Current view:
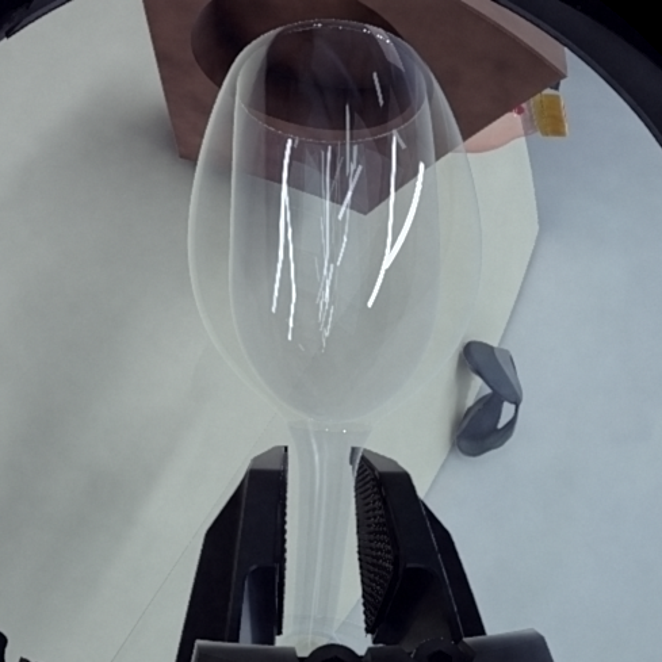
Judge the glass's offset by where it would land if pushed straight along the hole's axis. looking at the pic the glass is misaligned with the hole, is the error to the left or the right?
to the right
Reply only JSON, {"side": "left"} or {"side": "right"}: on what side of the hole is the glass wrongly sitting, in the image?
{"side": "right"}
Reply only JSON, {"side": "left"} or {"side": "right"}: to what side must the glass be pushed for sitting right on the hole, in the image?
{"side": "left"}
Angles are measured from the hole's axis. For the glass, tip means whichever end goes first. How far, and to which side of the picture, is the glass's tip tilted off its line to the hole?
14° to the left
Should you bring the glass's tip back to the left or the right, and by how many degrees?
The right, 14°
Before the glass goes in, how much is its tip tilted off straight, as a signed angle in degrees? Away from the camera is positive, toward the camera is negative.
+6°
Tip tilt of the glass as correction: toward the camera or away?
As correction, the tip should be tilted 6° toward the camera.
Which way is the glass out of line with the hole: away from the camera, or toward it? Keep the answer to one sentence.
It is out of line toward the camera.
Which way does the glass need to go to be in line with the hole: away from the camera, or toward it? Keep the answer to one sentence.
It needs to go away from the camera.
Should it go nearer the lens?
No
